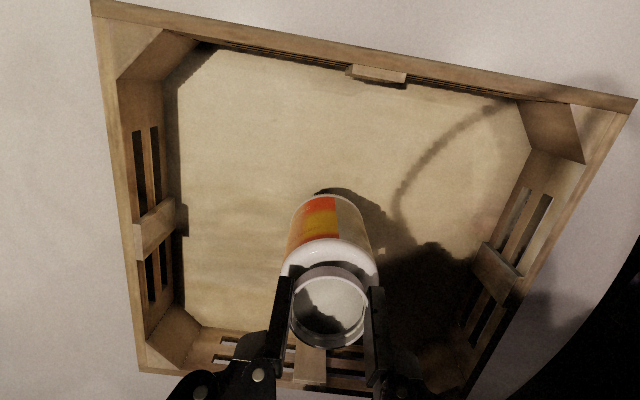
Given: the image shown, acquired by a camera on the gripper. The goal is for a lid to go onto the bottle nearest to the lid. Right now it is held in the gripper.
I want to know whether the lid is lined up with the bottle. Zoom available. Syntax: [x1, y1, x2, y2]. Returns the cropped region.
[220, 170, 420, 370]
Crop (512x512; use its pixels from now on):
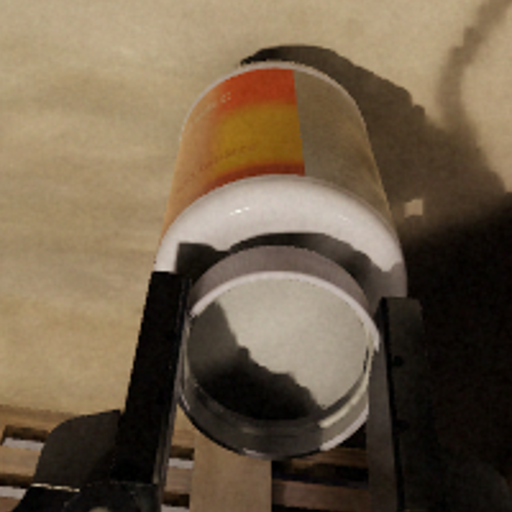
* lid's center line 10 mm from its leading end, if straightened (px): (277, 372)
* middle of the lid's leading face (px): (276, 334)
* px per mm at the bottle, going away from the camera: 3.8
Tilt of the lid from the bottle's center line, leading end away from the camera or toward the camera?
away
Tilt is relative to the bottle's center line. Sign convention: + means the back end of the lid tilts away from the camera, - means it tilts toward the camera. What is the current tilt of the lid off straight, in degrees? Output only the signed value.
-9.5
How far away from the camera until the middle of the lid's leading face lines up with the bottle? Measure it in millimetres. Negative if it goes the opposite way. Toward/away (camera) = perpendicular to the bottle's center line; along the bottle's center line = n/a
-1
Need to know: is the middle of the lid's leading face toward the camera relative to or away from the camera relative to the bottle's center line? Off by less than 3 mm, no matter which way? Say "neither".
neither
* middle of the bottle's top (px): (280, 305)
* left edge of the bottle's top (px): (157, 309)
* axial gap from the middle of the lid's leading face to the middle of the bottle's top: 8 mm
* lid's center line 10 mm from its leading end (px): (277, 365)
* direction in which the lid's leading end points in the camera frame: [0.00, -0.23, 0.97]
